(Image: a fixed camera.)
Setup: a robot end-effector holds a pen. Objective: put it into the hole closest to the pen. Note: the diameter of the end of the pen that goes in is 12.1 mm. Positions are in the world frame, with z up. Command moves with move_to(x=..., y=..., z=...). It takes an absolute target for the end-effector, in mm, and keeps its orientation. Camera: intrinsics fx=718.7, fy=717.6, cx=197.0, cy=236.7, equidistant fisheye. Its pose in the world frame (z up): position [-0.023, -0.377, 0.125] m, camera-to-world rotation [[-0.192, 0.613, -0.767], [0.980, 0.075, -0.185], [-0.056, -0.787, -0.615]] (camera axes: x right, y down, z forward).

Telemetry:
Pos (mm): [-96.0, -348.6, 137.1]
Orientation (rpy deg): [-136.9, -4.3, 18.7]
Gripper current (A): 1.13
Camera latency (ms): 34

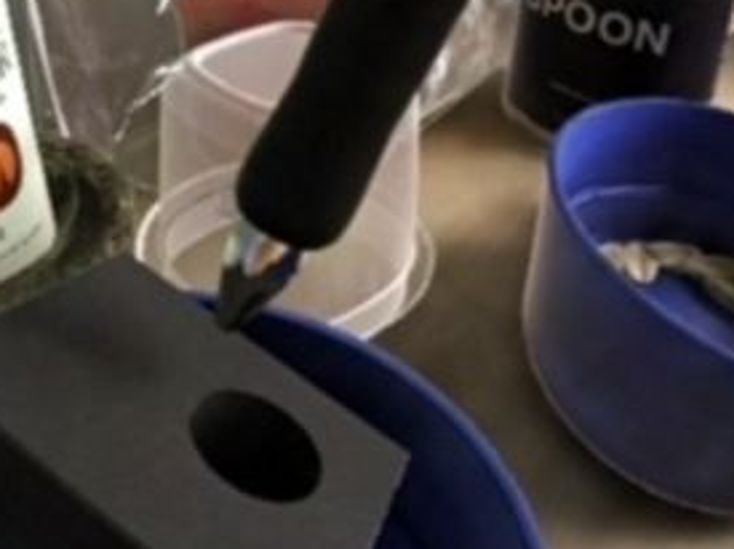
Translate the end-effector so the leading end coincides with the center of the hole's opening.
move_to(x=-89.8, y=-344.2, z=124.6)
